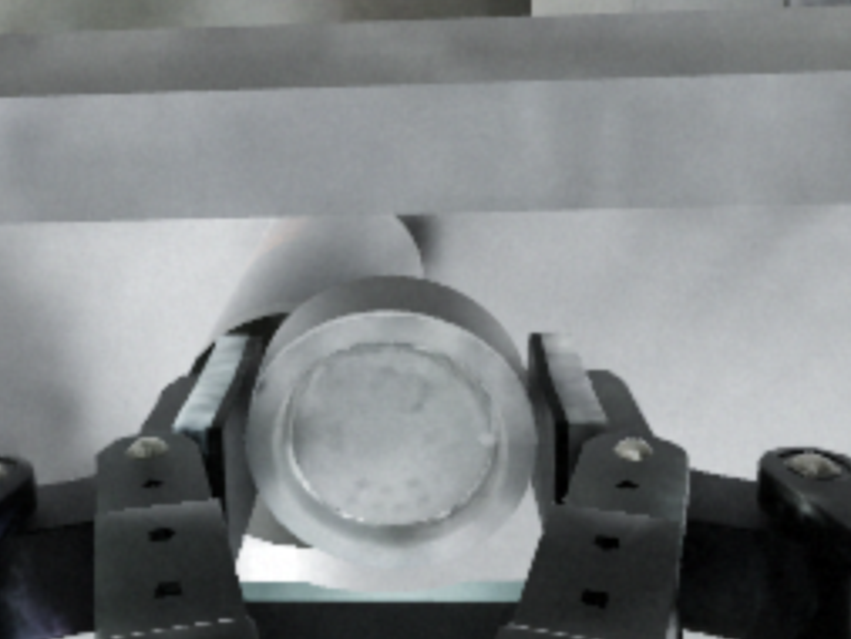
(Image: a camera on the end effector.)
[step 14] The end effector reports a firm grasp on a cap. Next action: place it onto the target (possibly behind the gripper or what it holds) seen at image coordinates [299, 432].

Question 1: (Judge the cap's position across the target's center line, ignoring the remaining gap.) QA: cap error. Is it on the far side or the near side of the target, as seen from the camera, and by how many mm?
Near side, 11.3 mm
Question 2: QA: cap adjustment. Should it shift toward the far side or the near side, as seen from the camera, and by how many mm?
Far side, 11.3 mm
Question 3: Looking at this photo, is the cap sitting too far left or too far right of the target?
It's sitting too far right.
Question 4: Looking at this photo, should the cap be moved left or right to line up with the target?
It should be moved left.
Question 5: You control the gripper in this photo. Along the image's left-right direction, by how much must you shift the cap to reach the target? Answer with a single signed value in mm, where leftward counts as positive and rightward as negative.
+13.6 mm
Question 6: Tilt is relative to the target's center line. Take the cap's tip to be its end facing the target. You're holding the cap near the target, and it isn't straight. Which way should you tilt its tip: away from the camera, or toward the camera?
away
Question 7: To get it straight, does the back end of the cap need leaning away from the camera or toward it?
Toward the camera
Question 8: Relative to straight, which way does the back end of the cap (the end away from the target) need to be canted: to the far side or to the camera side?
Camera side
